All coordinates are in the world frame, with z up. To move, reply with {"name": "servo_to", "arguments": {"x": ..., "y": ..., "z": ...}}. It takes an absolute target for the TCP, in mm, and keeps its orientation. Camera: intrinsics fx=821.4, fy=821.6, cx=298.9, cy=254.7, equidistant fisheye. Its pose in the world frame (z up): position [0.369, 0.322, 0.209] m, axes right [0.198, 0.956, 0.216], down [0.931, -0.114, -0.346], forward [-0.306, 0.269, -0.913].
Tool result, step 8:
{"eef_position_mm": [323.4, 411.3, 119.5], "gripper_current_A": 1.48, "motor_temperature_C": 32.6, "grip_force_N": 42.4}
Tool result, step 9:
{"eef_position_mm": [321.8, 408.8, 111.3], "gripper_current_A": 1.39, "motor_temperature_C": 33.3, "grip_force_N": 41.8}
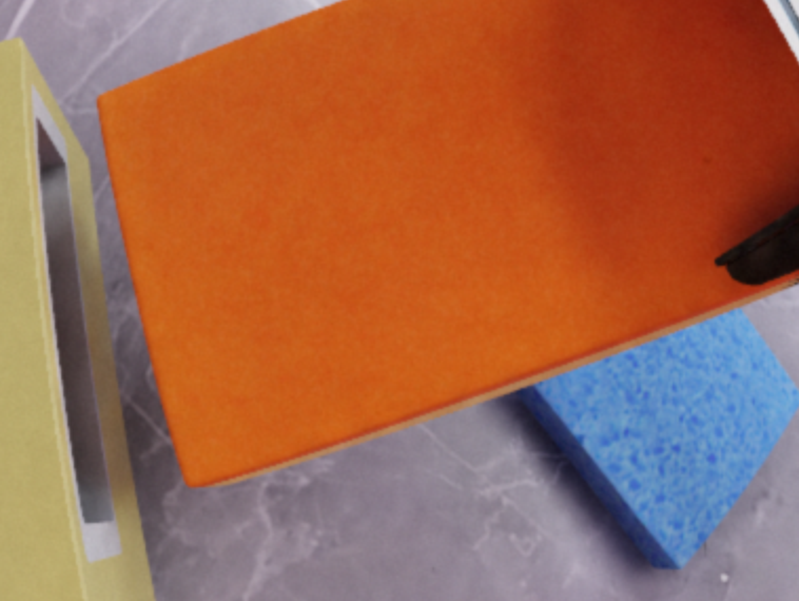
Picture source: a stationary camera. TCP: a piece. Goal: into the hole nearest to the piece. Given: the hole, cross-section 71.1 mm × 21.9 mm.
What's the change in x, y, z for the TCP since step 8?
[-1.6, -2.5, -8.2]
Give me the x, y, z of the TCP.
[321.8, 408.8, 111.3]
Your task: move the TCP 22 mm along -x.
{"name": "servo_to", "arguments": {"x": 299.8, "y": 408.8, "z": 111.3}}
